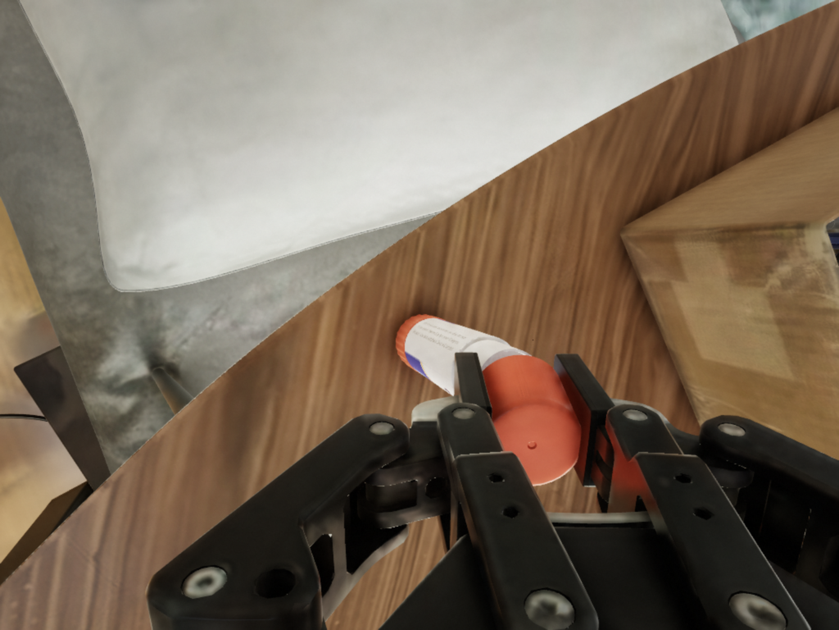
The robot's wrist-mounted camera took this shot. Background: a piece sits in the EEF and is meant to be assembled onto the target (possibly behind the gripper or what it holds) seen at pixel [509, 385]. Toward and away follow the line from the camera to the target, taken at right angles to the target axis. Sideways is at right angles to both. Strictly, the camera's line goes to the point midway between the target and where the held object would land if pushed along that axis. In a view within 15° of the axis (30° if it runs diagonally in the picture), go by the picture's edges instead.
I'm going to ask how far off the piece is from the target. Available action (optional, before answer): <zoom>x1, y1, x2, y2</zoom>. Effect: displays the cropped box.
<zoom>430, 290, 620, 480</zoom>
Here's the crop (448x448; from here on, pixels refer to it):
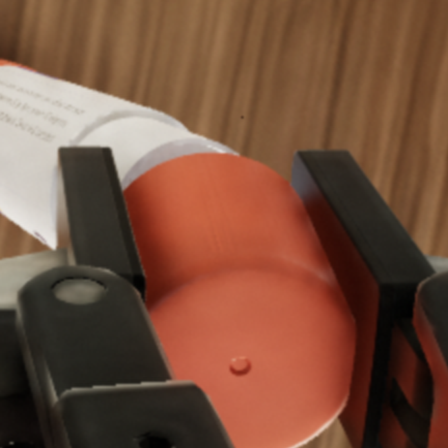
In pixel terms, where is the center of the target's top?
[188, 224]
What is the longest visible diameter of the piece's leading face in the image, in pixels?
212 px
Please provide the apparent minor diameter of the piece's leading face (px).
183 px
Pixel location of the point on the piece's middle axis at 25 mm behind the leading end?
[239, 362]
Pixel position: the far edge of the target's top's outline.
[256, 258]
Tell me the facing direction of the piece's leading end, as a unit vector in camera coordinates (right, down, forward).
[0.02, -0.37, 0.93]
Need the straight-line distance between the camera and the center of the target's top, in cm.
17.7 cm
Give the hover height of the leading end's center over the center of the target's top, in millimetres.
8.2 mm
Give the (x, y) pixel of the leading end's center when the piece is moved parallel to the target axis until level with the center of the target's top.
[177, 232]
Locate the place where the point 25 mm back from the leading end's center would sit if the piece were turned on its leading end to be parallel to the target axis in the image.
[309, 300]
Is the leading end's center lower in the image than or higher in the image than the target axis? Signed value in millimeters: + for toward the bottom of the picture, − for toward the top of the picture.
1.6
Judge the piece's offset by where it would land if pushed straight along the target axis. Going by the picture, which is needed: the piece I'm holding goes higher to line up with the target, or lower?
higher
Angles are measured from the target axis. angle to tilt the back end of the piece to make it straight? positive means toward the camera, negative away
-7.8°
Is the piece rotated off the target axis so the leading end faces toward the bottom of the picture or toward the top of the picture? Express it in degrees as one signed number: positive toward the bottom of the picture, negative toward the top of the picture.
-22.1
